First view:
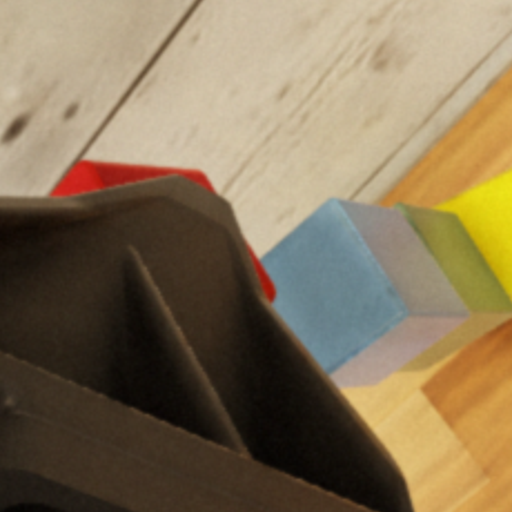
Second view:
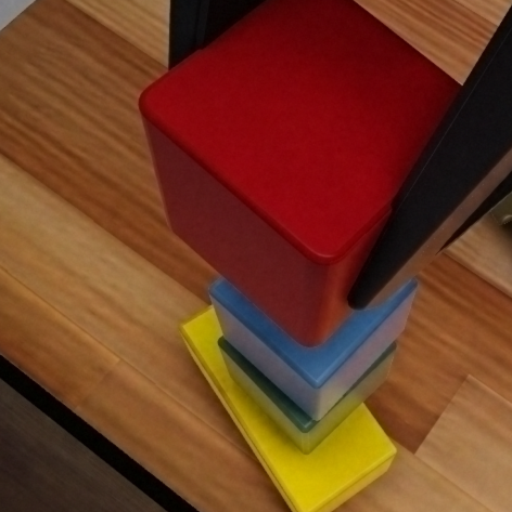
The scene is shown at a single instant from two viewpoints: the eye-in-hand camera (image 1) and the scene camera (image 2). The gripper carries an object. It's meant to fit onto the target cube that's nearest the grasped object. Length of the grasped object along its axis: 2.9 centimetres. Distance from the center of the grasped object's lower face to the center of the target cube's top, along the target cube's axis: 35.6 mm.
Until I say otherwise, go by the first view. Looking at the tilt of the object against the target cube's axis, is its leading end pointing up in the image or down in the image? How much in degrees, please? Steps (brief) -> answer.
Leading end at (189,276)
10 mm back along its center line: (152,277)
If it were straight, that would be at (152,274)
The difference has a component of 3.7 px down in the image
At about 5.78 px/mm, that's 3.7 / 5.78 = 0.6 mm
Its tail end leans asin(0.6 / 10) = 3° that way, so its leading end points up in the image
Final answer: 3° up
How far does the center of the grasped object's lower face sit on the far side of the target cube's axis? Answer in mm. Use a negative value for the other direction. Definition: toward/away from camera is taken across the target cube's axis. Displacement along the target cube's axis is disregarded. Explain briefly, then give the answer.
The first view: leading end at (189,276), target cube at (316,293)
The second view: leading end at (305,221), target cube at (314,284)
Let g be the gap along the axis, d the offset away from the first view's camera, and s the offset downward in the first view
s ≈ -1.9 mm
In the first view it looks 22.7 mm out along the axis: 0.54 g + 0.84 d + 0.01 s = 22.7
In the second view it looks 9.3 mm out along the axis: 0.38 g - 0.92 d + 0.14 s = 9.3
Solving: g = 35.5 mm, d = 4.2 mm
Final answer: 4.2
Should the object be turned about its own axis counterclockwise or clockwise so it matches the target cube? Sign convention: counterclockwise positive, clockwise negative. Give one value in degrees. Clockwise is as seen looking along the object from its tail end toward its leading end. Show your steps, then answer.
Across its leading end, its midline runs from (153,213) to (228,344)
Matched to the target cube, that would run from (153,213) to (228,345)
So it's rolled about 0°
Final answer: 0
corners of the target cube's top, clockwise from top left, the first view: (237,276), (330,194), (408,312), (302,393)
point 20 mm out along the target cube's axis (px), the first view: (258,290)
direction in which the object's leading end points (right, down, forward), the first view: [0.70, 0.07, 0.71]
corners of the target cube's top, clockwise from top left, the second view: (204,288), (311,190), (420,280), (318,390)
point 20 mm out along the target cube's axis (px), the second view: (314,239)
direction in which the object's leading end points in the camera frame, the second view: [-0.16, 0.41, 0.90]
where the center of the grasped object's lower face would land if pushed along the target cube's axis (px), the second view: (308,306)
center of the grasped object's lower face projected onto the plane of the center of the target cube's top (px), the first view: (299,283)
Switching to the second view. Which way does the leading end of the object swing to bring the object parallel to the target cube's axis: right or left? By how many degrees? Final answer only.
4° right
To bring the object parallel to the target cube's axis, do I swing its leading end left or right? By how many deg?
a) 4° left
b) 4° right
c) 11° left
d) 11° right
b
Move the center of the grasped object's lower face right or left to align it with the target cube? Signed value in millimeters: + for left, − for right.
-1.3
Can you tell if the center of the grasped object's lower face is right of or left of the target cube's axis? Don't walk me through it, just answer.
left
